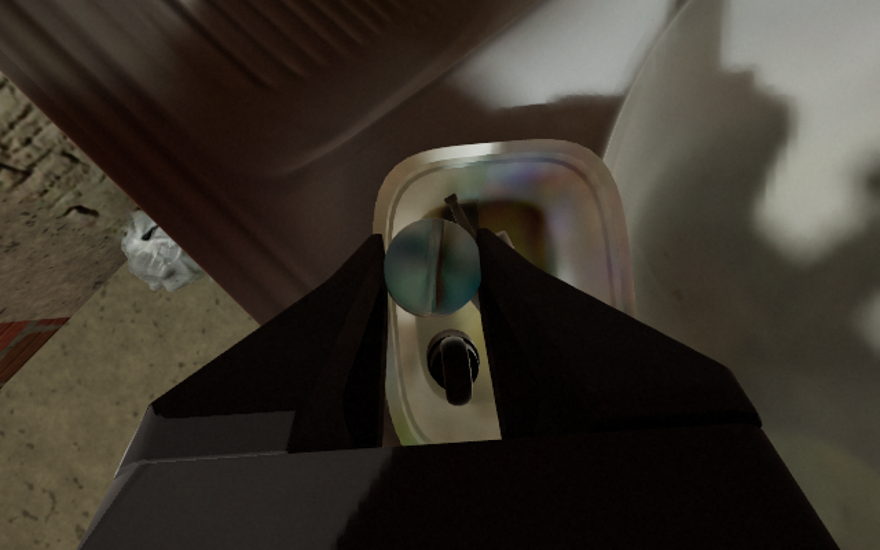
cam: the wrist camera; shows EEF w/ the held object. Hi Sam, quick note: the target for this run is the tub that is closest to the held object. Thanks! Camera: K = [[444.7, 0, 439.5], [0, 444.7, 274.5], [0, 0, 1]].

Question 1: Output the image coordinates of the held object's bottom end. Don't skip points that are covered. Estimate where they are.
[430, 270]
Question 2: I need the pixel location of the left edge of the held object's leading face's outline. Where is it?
[382, 270]
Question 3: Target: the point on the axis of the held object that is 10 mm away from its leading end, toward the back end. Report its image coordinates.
[433, 266]
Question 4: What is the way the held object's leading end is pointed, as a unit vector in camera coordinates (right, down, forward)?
[-0.10, 0.10, 0.99]
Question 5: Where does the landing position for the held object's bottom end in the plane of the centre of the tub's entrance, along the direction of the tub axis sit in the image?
[430, 273]
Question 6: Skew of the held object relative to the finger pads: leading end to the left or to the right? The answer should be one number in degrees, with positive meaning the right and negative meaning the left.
-4
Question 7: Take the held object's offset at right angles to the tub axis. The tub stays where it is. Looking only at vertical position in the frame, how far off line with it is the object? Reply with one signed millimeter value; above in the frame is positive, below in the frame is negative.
+11 mm
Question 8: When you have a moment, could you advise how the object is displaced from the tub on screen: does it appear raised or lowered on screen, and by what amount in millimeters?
Raised, 11 mm
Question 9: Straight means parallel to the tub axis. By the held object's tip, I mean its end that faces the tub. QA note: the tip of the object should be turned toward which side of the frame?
Right
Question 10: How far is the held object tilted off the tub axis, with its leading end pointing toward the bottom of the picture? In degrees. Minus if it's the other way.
+4
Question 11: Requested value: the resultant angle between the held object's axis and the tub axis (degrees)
6
